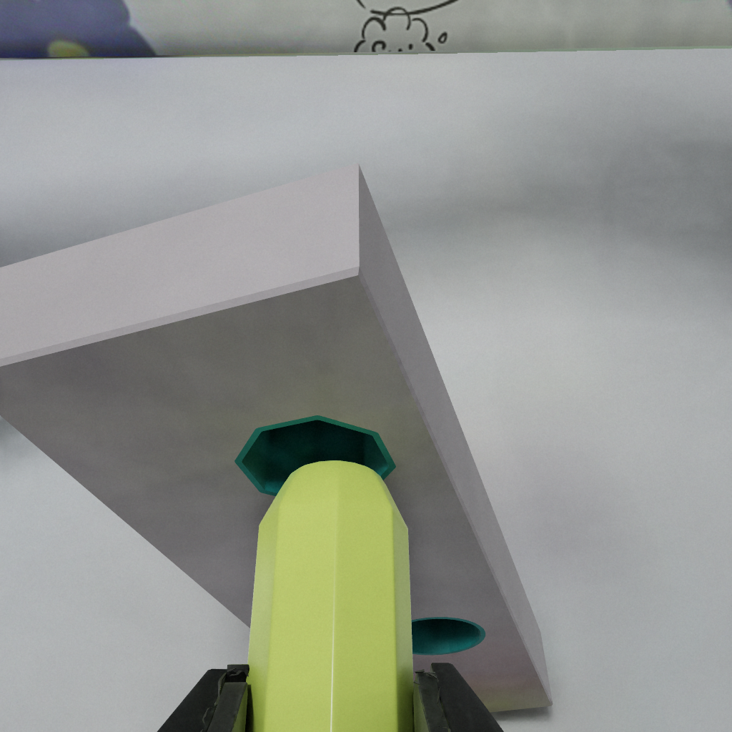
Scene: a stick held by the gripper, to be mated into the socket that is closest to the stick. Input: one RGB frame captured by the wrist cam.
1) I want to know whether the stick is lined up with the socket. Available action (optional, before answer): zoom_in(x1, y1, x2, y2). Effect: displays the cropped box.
zoom_in(60, 302, 490, 732)
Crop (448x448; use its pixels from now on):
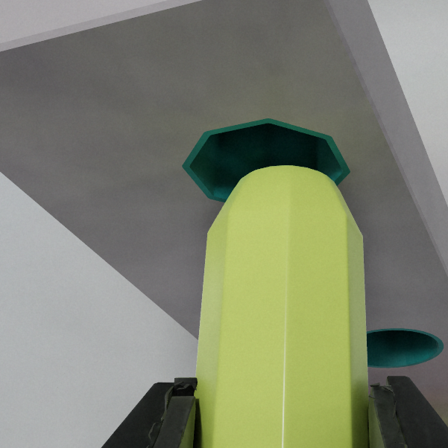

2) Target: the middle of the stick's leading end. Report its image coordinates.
[286, 185]

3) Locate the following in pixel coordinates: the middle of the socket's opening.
[266, 169]

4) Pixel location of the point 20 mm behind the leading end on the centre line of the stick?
[283, 339]

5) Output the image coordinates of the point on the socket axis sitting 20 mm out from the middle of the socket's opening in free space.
[260, 311]

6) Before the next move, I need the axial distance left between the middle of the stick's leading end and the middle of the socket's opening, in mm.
2 mm

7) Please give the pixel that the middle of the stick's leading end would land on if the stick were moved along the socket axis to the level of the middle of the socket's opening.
[287, 171]

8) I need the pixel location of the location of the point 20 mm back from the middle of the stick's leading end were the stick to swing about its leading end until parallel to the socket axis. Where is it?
[283, 332]

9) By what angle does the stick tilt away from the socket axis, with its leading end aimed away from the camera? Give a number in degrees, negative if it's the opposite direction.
-7

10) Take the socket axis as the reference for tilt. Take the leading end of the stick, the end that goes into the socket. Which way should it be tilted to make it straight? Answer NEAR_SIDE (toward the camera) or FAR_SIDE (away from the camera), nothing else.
FAR_SIDE

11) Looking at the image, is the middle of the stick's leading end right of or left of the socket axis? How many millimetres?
right, 3 mm

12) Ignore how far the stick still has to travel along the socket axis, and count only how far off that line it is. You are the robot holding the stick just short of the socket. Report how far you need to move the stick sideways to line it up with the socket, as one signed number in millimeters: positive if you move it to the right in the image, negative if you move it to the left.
-3 mm
